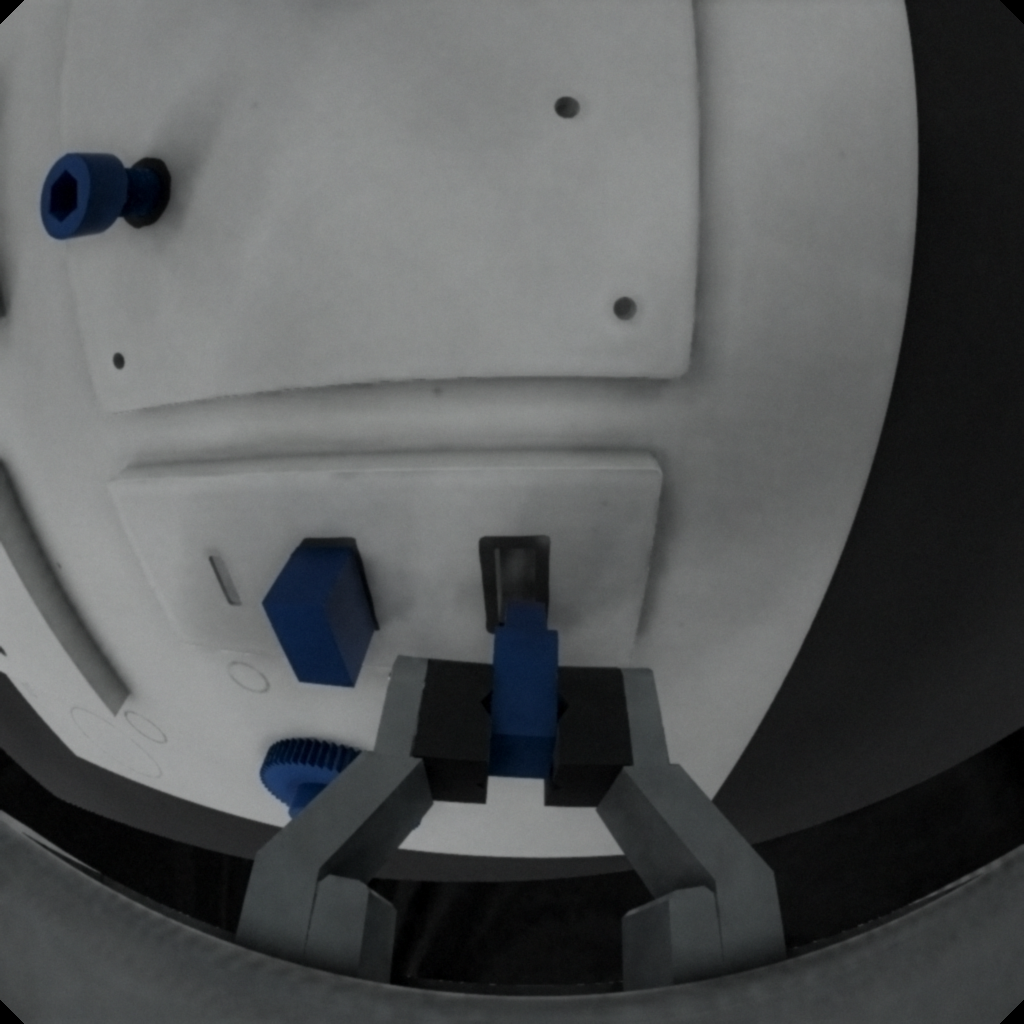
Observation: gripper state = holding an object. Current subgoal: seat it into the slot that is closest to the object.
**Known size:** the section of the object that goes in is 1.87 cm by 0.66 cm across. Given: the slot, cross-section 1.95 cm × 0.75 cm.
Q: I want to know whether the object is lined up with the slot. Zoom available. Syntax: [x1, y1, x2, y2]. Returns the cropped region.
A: [390, 480, 730, 820]
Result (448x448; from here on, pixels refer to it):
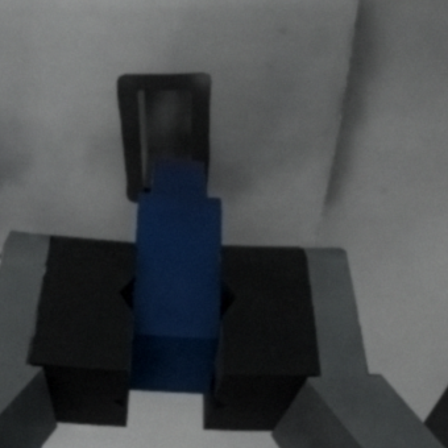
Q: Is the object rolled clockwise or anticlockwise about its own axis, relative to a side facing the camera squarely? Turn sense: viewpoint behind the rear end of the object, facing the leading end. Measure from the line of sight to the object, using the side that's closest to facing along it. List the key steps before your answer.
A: Across its leading end, its midline runs from (149, 214) to (197, 217)
Square to the camera, that would run from (149, 215) to (197, 215)
So it's rolled about 4° clockwise
Final answer: Clockwise
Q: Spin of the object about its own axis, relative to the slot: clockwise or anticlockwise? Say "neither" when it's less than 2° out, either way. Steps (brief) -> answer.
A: Across its leading end, its midline runs from (149, 214) to (197, 217)
Matched to the slot, that would run from (149, 215) to (197, 215)
So it's rolled about 5° clockwise
Final answer: Clockwise
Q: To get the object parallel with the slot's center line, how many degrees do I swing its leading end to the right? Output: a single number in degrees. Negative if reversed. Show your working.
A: Leading end at (173, 215)
20 mm back along its center line: (172, 322)
If it were straight, that would be at (169, 338)
The difference has a component of 1.8 px to the right
At about 8.74 px/mm, that's 1.8 / 8.74 = 0.2 mm
Its rear end leans asin(0.2 / 20) = 1° that way, so its leading end points to the left
Final answer: +1
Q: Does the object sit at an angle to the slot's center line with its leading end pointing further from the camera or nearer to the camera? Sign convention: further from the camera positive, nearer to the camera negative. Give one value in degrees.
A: +9
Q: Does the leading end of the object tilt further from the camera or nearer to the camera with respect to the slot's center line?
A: Further
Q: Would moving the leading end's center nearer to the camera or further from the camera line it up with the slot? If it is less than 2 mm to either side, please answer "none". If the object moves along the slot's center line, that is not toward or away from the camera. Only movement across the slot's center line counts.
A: Nearer
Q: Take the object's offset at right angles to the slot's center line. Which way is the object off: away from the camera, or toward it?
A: away
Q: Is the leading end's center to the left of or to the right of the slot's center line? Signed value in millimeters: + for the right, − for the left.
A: +1.4
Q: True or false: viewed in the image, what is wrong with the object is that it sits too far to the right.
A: True
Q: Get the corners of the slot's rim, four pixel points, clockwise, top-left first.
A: (136, 89), (192, 89), (191, 192), (142, 192)
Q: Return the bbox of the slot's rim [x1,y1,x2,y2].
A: [136, 89, 192, 192]
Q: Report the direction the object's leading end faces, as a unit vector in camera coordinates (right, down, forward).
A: [0.02, -0.38, 0.92]
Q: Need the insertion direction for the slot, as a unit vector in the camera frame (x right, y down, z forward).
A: [0.04, -0.52, 0.85]
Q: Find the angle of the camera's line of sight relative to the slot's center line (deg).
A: 41°
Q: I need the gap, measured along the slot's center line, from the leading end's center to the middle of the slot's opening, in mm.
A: 8.9 mm
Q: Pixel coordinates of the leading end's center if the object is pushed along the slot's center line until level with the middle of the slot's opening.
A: (174, 172)
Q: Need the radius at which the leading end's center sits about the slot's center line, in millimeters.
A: 5.5 mm
